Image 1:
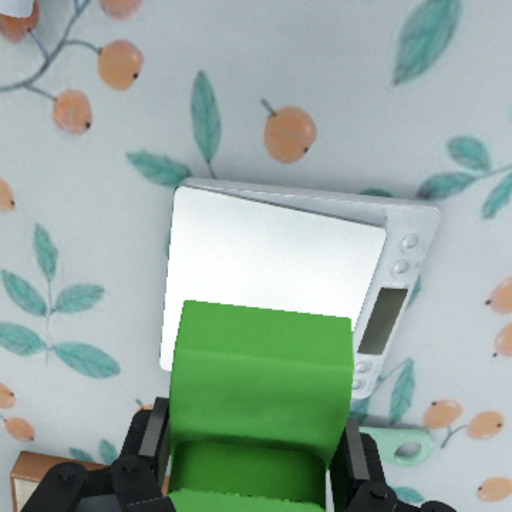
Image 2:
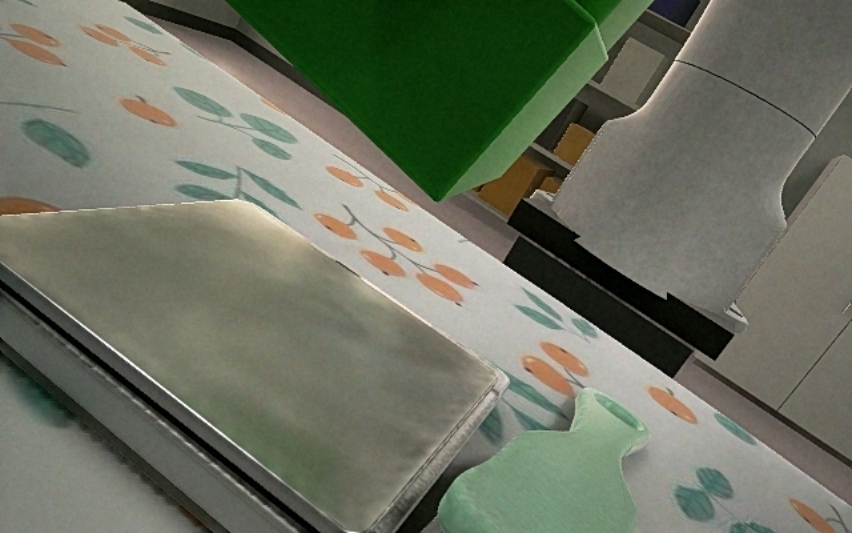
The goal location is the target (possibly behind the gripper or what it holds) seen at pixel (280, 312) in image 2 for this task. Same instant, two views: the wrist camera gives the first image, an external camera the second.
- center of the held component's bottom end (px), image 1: (258,364)
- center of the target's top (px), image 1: (262,305)
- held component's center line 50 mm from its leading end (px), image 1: (250,468)
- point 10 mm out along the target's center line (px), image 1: (261,315)
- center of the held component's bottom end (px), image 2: (370,89)
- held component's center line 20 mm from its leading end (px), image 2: (429,13)
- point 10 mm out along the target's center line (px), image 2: (298,278)
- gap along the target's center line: 57.2 mm
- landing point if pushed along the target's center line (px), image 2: (263,303)
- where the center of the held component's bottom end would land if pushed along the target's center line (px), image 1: (261,296)
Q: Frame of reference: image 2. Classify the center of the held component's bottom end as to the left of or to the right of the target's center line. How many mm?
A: left, 4.7 mm
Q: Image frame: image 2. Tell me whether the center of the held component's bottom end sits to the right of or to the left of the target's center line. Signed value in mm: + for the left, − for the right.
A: +4.7
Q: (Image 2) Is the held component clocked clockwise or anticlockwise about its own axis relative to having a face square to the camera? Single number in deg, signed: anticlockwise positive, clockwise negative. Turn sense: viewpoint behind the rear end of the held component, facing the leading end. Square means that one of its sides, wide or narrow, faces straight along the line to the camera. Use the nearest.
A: -17
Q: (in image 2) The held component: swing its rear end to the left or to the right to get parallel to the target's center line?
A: left
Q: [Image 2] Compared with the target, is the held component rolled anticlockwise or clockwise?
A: anticlockwise
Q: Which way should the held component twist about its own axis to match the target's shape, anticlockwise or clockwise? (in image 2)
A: clockwise
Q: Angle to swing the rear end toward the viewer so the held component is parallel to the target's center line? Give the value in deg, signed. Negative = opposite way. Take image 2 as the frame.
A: -5
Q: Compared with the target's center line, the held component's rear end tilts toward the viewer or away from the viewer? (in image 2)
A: toward
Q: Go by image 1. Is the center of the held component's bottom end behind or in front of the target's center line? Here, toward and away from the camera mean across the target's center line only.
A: in front
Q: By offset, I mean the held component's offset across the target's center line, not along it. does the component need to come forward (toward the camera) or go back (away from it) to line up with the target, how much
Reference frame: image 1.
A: back, 4.7 mm
